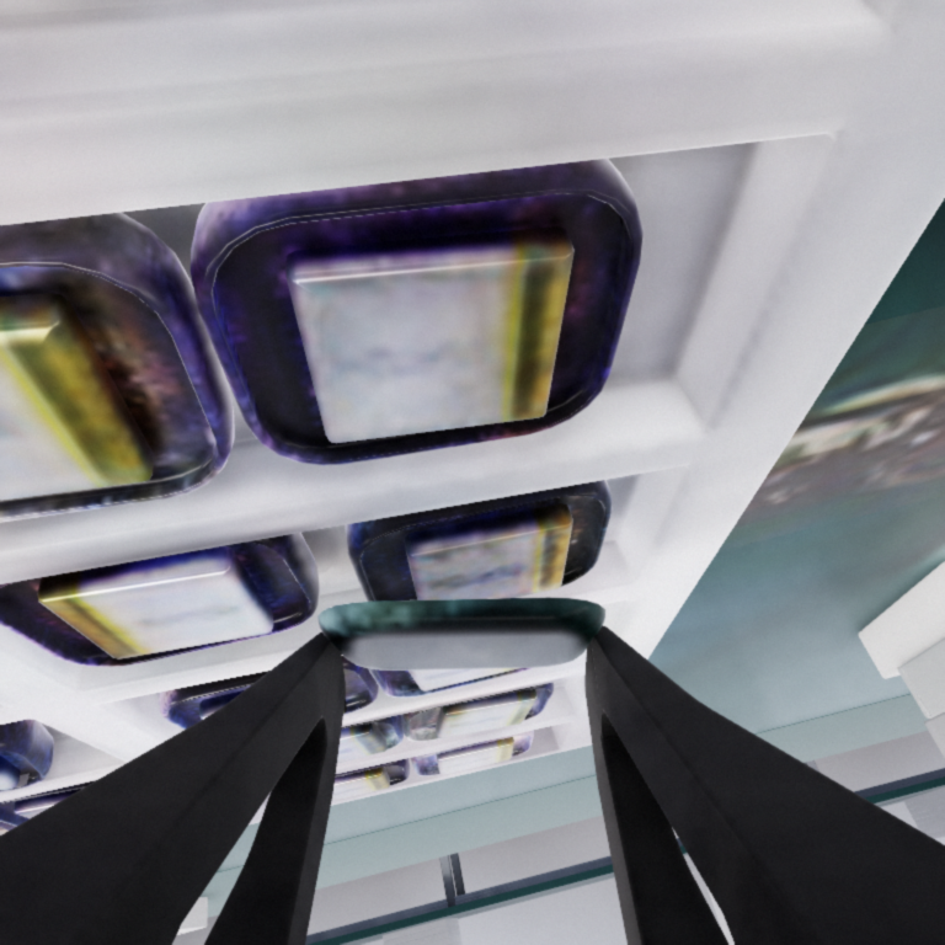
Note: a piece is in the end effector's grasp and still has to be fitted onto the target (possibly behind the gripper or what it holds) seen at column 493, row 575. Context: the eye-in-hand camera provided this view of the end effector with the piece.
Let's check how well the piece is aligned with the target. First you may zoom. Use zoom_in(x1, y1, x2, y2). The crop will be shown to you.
zoom_in(240, 340, 660, 760)
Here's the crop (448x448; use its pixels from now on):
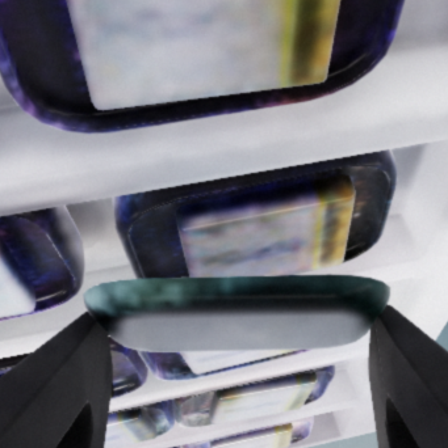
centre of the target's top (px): [270, 251]
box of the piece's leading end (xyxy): [67, 272, 402, 335]
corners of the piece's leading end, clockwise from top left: [67, 279], [402, 272], [364, 330], [117, 335]
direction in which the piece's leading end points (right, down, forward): [-0.02, -0.89, 0.45]
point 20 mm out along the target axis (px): [299, 364]
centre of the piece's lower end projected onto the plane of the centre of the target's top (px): [227, 257]

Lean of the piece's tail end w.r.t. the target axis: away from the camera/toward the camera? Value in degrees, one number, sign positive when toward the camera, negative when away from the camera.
-7

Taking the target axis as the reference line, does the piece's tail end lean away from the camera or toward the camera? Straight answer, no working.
away

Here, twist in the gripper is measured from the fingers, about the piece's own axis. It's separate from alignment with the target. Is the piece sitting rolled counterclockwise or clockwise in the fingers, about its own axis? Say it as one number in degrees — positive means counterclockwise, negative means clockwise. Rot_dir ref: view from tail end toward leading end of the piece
0

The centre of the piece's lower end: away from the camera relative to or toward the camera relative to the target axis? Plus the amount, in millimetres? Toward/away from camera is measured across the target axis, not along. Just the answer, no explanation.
1.9 mm toward

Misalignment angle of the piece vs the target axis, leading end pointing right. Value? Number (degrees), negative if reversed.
12

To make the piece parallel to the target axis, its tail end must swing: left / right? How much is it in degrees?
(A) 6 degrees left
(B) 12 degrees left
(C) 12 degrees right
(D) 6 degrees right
C

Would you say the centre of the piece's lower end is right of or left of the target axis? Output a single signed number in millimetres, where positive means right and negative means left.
-7.5

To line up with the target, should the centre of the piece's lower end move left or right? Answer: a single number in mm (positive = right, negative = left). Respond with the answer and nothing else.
7.5
